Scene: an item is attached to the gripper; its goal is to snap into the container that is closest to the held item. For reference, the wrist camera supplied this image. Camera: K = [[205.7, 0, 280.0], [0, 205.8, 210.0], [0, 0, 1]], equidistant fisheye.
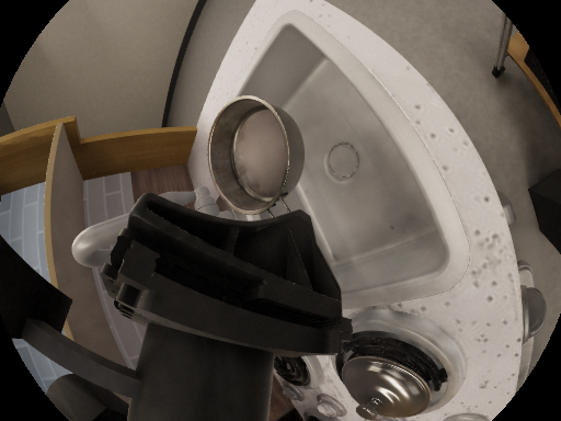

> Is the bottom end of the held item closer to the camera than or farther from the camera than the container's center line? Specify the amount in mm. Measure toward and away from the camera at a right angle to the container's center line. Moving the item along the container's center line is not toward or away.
26.4 mm farther
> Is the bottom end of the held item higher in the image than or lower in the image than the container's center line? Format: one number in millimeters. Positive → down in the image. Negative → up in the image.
-7.9
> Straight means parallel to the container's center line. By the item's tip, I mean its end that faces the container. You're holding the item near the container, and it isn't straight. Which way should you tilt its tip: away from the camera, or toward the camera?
toward
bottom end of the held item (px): (264, 154)
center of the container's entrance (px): (292, 162)
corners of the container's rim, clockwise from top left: (286, 18), (452, 269), (294, 301), (222, 124)
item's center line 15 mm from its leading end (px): (252, 154)
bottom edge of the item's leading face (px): (267, 200)
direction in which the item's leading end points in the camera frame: [0.62, -0.24, 0.75]
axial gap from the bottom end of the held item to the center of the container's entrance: 9.3 mm
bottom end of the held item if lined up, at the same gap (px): (284, 162)
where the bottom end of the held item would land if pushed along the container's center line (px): (272, 153)
